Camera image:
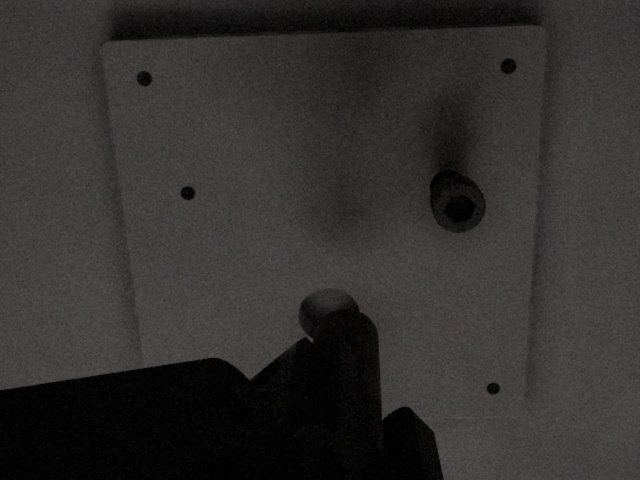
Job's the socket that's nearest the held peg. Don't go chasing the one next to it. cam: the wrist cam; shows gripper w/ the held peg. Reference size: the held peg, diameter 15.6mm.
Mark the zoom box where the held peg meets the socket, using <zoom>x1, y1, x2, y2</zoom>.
<zoom>230, 170, 450, 390</zoom>
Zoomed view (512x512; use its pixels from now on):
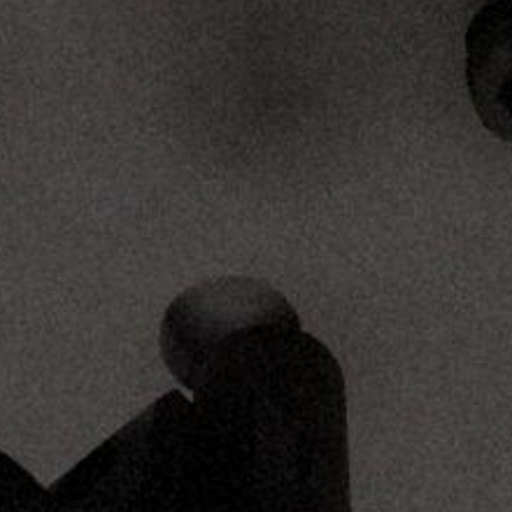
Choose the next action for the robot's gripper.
Shift the held peg 4.5 mm left and 6.8 mm to the far side. Then guide it straight in.
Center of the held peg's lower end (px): [270, 389]
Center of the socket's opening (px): [231, 339]
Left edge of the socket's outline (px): [159, 336]
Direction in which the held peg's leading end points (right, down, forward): [0.05, -0.35, 0.93]
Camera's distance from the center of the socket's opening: 20.6 cm
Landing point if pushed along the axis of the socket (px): [271, 289]
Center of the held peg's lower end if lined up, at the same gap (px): [224, 445]
